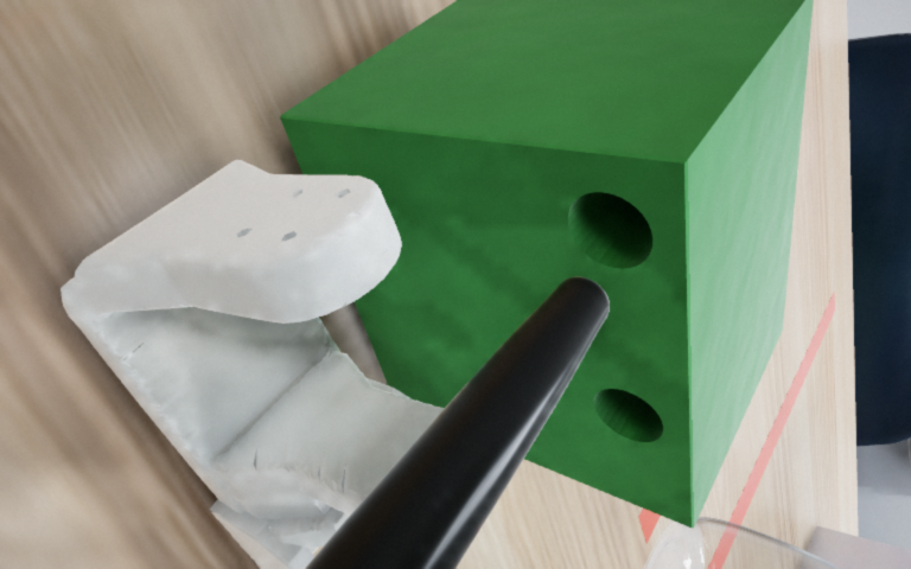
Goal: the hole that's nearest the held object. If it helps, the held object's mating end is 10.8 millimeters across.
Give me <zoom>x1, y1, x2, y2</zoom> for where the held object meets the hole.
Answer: <zoom>350, 150, 740, 540</zoom>
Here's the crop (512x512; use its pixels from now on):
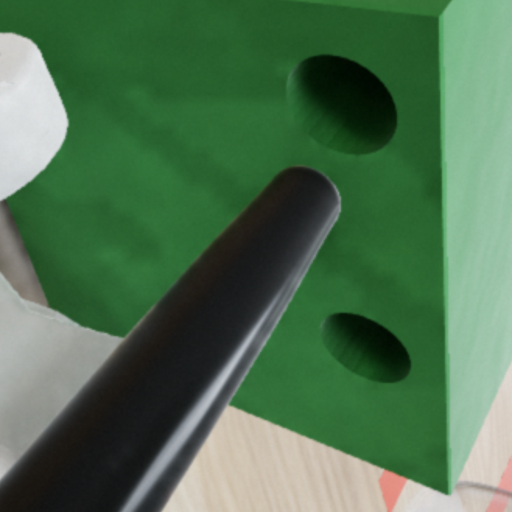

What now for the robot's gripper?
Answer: Shift the held object 2.8 mm left and 4.0 mm away from the camera. Then guide it straight in.
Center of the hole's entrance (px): (339, 106)
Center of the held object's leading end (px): (315, 184)
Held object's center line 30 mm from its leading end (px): (142, 415)
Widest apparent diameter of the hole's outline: 121 px
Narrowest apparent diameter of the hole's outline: 88 px
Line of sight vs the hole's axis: 44 degrees
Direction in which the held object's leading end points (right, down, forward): [0.56, -0.60, 0.56]
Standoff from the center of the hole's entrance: 15.0 mm
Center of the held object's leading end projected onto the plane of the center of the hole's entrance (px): (377, 99)
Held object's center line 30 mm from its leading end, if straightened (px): (144, 415)
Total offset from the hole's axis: 4.9 mm
